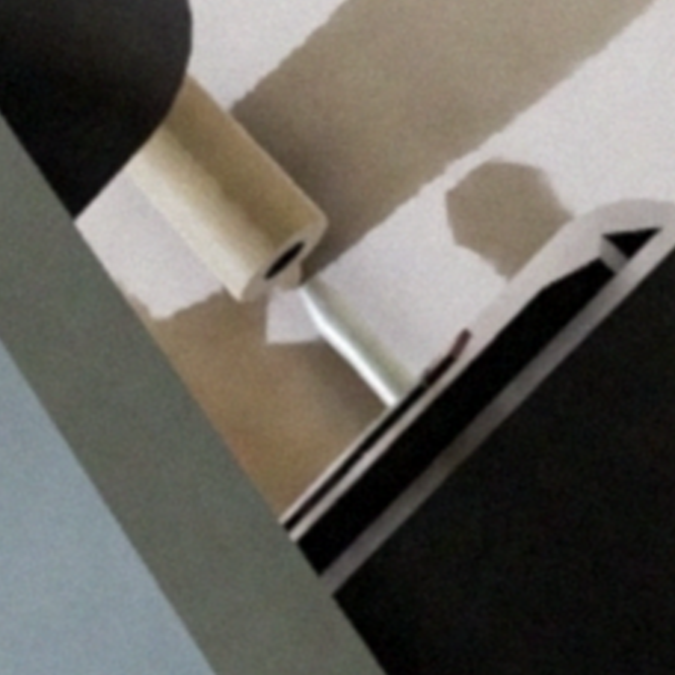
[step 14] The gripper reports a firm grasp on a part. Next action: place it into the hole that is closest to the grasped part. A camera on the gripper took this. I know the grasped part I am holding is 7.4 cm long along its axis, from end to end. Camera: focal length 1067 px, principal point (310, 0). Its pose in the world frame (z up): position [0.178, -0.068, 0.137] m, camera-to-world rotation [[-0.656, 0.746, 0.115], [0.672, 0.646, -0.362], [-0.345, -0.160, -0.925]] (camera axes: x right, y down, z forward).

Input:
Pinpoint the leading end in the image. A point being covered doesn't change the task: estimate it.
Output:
(306, 284)

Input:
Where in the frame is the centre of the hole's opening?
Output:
(284, 260)

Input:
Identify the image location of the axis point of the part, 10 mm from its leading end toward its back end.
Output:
(362, 347)

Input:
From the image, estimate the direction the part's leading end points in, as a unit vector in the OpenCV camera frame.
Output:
[-0.66, -0.65, 0.36]

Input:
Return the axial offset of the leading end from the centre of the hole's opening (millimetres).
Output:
2.5

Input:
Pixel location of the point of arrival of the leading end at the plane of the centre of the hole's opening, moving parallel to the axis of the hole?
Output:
(293, 269)

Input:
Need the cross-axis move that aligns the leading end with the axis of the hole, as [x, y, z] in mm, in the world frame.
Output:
[-2.2, 0.0, 6.8]

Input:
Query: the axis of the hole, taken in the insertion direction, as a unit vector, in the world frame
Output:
[0.00, -1.00, 0.00]

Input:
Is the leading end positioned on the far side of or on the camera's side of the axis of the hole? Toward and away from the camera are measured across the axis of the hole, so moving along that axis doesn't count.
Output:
far side

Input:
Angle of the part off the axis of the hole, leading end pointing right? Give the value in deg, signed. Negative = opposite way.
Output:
1
